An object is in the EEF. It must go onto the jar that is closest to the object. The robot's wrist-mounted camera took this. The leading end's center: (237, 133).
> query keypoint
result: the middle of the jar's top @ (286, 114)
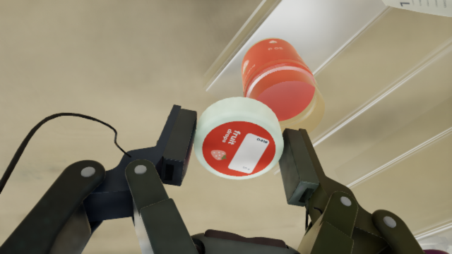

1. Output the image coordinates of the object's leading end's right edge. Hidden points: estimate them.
(279, 126)
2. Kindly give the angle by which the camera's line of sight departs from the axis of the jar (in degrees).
36
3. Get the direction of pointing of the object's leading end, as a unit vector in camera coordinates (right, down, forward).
[0.03, -0.58, 0.81]
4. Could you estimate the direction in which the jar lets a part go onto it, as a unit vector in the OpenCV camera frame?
[0.02, -0.60, 0.80]
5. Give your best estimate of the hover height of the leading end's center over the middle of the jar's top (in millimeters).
3
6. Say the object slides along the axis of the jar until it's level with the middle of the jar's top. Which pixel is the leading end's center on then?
(237, 130)
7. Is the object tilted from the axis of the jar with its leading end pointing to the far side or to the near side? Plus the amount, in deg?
1° to the far side
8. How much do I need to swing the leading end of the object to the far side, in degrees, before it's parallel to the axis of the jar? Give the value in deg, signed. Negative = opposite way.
-1
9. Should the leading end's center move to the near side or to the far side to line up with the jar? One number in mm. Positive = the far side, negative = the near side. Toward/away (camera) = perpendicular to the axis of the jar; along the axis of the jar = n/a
-6
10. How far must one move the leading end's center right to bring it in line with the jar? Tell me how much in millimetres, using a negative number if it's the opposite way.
33
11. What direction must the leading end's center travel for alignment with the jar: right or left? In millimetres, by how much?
33 mm right
